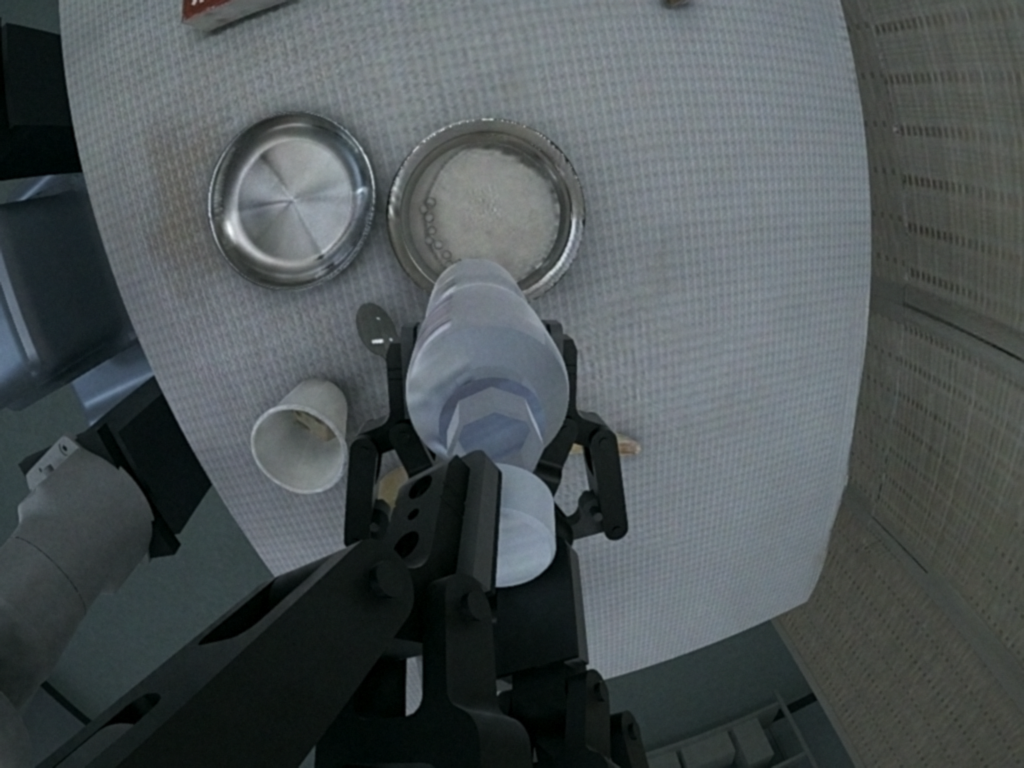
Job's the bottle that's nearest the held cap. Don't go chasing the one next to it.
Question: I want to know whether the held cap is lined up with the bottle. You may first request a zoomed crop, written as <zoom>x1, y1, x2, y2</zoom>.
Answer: <zoom>370, 350, 620, 600</zoom>
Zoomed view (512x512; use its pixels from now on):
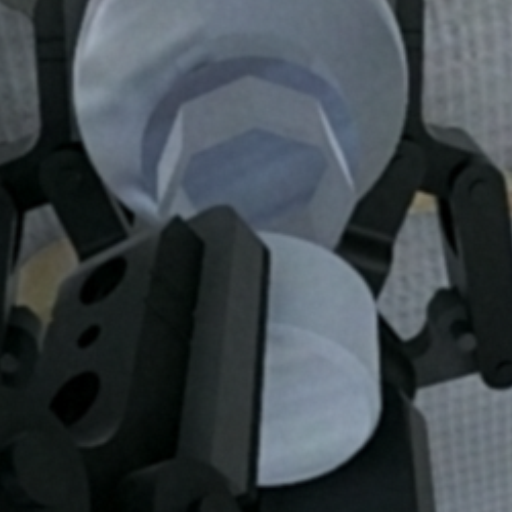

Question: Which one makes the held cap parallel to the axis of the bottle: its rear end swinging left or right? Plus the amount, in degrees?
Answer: right, 8°

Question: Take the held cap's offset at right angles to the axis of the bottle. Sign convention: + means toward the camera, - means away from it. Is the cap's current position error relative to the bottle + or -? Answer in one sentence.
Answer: The error is -.

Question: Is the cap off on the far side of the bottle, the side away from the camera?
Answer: Yes

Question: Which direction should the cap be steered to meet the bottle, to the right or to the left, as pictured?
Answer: It should be steered to the right.

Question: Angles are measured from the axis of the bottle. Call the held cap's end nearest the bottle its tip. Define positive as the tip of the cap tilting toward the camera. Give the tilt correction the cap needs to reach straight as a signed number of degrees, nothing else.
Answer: -7

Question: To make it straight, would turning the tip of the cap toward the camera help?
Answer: No
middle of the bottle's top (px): [257, 208]
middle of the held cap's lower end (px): [257, 320]
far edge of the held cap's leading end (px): [270, 395]
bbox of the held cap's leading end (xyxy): [140, 231, 376, 394]
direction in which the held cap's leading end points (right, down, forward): [0.03, -0.52, 0.86]
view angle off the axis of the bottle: 32°
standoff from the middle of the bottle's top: 5.7 mm
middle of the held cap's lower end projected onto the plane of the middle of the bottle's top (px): [254, 294]
